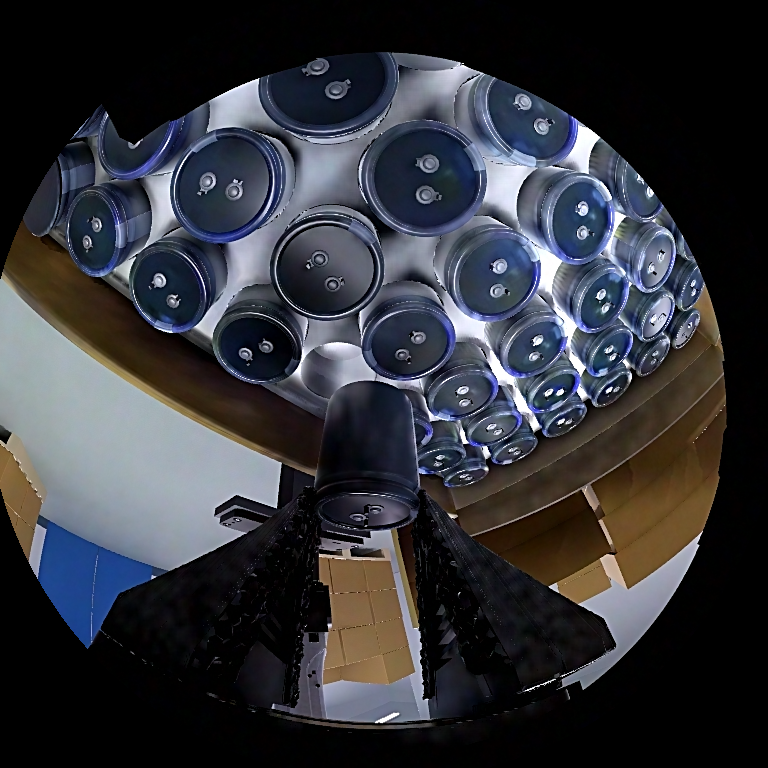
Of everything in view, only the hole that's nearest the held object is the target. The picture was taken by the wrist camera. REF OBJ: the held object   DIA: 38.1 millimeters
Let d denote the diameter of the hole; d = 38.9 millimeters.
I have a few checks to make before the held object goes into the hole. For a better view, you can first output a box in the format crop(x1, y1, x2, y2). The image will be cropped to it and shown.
crop(250, 320, 530, 600)
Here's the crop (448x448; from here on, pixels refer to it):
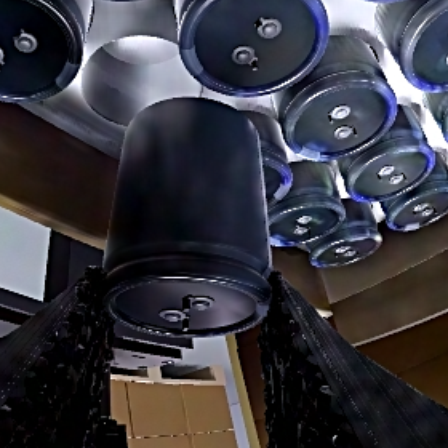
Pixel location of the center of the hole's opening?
[141, 86]
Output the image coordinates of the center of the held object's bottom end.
[191, 144]
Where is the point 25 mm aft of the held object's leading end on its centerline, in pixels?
[189, 218]
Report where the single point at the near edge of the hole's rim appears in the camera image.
[138, 36]
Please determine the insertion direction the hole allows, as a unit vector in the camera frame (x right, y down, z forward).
[-0.10, -0.71, 0.70]
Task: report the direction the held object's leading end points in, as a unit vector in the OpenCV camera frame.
[-0.01, -0.67, 0.75]
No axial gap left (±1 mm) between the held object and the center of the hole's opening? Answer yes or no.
No
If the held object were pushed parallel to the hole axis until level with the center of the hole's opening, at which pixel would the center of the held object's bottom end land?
[187, 85]
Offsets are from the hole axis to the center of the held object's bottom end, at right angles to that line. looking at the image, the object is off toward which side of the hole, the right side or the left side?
the right side
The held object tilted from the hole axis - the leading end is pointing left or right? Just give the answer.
Right
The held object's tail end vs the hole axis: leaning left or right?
Left
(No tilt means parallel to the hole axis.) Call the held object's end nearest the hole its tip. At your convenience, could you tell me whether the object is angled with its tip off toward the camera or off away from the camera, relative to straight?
Away
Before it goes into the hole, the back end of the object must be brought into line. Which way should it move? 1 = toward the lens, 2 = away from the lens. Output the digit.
2
